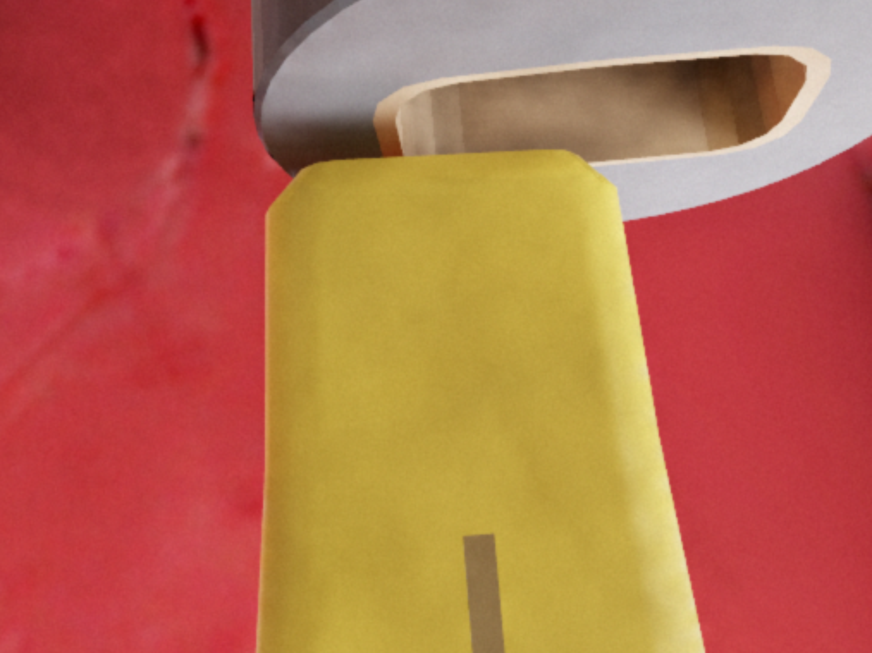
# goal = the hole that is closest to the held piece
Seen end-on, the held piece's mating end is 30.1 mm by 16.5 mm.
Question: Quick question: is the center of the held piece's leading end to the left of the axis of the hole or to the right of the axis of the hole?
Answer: Left
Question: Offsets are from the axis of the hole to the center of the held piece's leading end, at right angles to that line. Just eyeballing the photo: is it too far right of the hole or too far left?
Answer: It's too far left.
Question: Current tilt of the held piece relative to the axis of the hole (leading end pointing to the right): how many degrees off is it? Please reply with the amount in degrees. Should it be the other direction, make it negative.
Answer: 1
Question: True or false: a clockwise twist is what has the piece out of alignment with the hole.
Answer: True
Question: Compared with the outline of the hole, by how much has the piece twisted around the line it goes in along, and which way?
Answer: Clockwise, 7°.
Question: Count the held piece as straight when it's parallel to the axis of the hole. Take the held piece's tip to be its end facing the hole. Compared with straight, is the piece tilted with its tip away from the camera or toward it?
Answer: It's tilted with its tip toward the camera.
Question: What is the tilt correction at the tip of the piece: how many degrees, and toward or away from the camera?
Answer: 3° away from the camera
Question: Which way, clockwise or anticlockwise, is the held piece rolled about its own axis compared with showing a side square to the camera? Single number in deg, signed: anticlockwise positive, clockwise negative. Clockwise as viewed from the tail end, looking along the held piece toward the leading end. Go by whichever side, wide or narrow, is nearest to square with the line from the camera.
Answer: -5
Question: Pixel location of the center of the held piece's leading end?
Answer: [439, 176]
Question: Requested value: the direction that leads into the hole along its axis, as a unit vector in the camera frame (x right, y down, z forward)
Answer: [-0.08, -0.94, 0.33]
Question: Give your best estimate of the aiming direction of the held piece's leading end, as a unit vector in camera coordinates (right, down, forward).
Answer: [-0.07, -0.95, 0.29]
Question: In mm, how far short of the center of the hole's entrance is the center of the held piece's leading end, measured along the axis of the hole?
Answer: 3.4 mm
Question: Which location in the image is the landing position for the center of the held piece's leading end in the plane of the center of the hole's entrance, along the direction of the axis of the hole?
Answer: [436, 137]
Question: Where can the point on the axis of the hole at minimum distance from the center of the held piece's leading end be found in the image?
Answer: [601, 158]
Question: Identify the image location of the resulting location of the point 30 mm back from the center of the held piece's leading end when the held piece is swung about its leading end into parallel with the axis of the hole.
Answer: [472, 571]
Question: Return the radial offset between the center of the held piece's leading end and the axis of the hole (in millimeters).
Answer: 12.9 mm
